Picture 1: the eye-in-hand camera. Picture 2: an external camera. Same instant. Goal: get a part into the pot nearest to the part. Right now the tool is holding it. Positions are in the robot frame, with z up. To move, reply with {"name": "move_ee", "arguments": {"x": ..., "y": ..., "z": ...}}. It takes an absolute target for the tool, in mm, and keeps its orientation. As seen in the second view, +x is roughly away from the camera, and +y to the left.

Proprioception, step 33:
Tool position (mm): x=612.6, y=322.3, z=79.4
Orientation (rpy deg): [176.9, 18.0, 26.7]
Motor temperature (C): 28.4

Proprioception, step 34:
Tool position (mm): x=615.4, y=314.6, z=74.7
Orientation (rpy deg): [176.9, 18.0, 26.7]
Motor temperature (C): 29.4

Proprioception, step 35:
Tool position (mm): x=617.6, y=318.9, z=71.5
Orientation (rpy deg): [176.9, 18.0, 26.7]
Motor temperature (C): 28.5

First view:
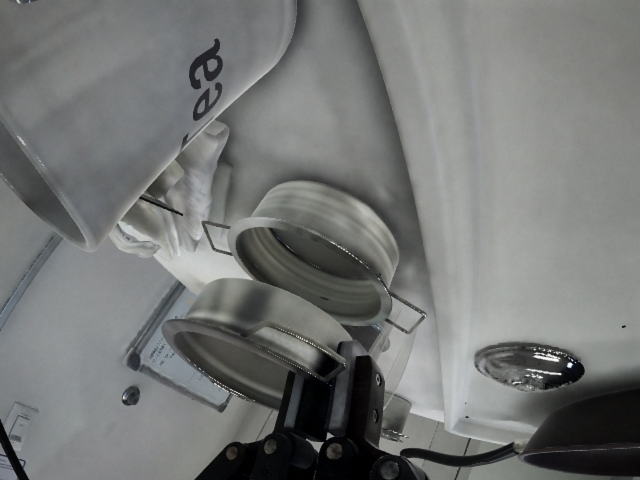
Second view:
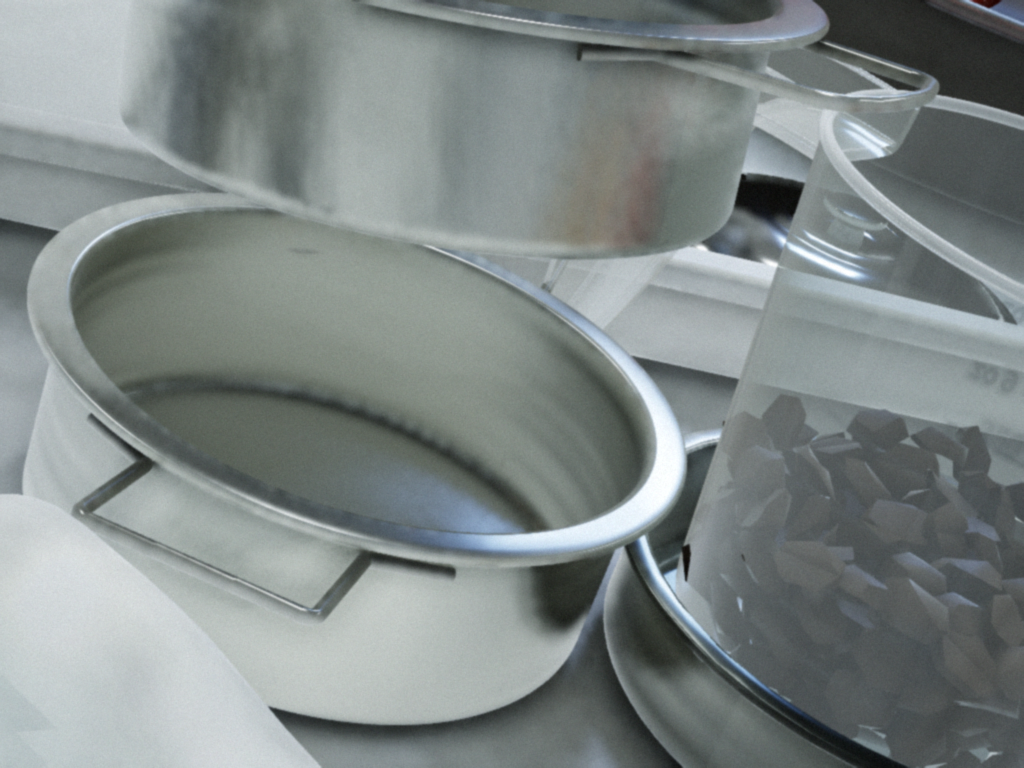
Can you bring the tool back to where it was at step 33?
{"name": "move_ee", "arguments": {"x": 612.6, "y": 322.3, "z": 79.4}}
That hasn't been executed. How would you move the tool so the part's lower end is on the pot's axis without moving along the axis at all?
{"name": "move_ee", "arguments": {"x": 618.1, "y": 317.9, "z": 71.5}}
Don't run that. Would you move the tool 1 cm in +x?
{"name": "move_ee", "arguments": {"x": 627.6, "y": 318.9, "z": 71.5}}
